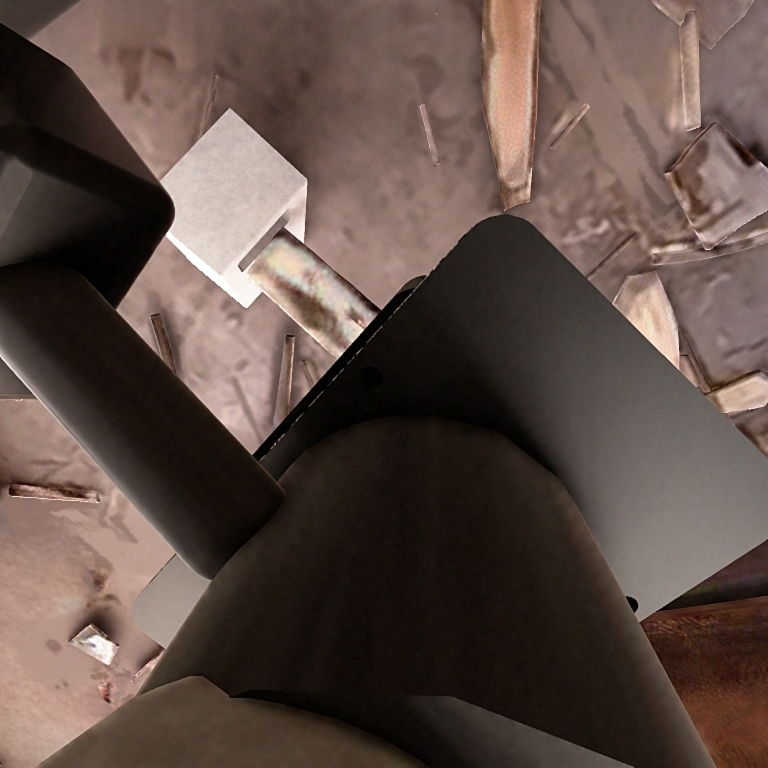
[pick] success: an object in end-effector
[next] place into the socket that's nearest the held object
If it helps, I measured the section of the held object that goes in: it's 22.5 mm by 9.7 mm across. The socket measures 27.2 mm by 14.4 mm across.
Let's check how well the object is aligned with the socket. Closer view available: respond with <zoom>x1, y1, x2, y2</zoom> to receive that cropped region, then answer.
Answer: <zoom>170, 150, 400, 380</zoom>
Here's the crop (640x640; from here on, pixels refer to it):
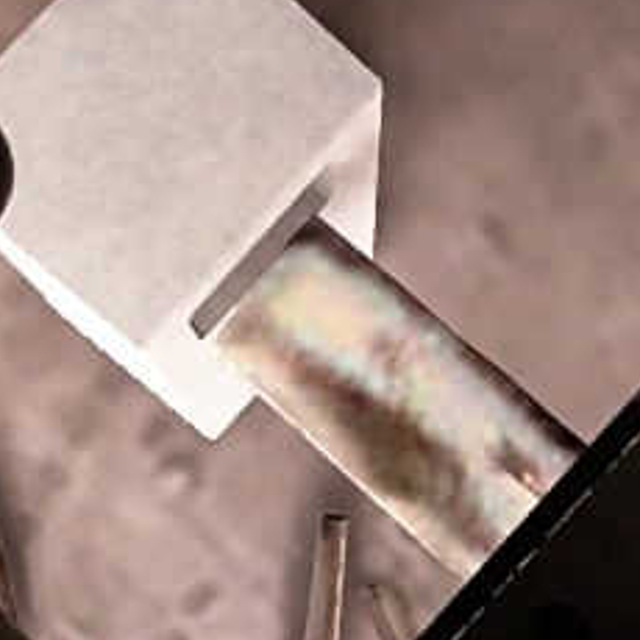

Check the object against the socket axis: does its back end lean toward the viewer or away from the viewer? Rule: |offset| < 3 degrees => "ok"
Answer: Toward

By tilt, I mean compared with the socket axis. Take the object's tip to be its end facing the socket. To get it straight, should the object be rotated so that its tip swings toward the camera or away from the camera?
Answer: Toward the camera
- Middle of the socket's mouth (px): x=265, y=253
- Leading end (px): x=261, y=281
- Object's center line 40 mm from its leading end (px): x=501, y=488
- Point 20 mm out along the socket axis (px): x=387, y=360
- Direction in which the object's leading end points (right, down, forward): [-0.76, -0.65, -0.09]
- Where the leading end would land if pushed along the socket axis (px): x=250, y=270
